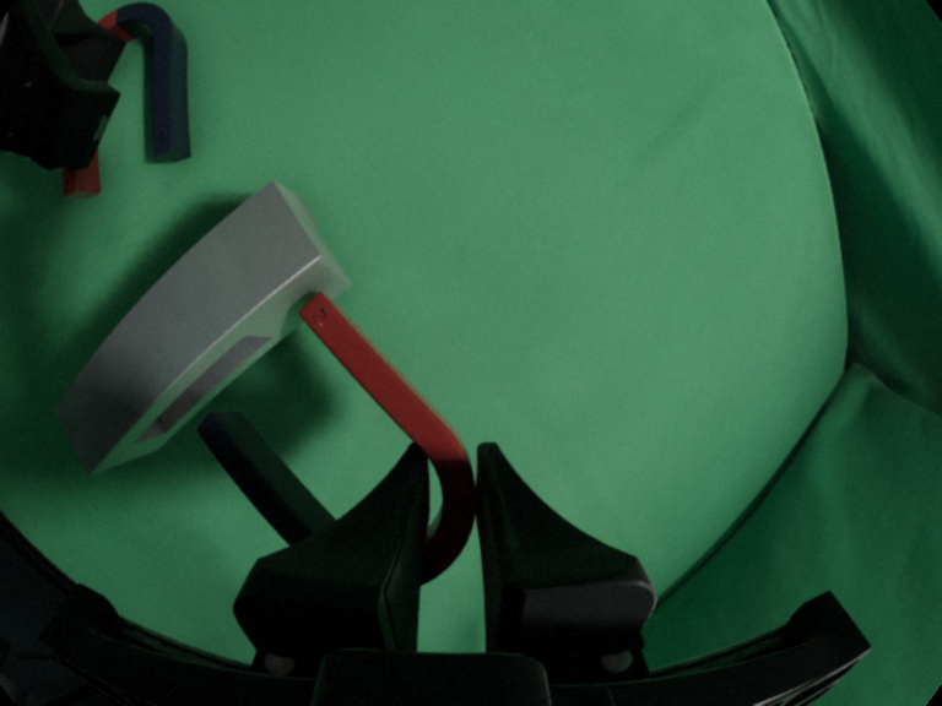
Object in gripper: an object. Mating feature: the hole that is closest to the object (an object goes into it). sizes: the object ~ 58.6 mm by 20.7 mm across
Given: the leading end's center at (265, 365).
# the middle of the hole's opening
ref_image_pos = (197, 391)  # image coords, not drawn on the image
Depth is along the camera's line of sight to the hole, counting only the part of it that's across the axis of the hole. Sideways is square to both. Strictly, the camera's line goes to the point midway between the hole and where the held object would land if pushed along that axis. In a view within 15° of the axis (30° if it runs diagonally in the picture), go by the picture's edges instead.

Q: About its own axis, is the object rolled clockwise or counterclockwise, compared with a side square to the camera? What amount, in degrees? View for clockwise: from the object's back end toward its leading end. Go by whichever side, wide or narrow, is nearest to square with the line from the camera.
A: Counterclockwise, 18.5 deg
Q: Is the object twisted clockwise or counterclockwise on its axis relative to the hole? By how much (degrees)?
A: Clockwise, 0.3 deg
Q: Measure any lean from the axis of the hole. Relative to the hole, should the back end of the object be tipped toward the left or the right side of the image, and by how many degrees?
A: Toward the left side, 3.8 degrees
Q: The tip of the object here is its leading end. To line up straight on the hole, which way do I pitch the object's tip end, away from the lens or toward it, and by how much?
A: Toward the lens, 10.2°
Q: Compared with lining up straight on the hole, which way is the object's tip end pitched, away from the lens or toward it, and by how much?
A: Away from the lens, 10.2°
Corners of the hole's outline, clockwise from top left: (131, 444), (245, 335), (272, 337), (166, 433)
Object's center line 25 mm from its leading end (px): (315, 426)
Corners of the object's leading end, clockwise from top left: (318, 289), (339, 305), (227, 425), (193, 429)
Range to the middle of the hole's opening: 13.9 cm
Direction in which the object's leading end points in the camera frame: [-0.70, -0.71, 0.05]
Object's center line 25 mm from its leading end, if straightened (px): (310, 431)
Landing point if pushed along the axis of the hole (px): (251, 344)
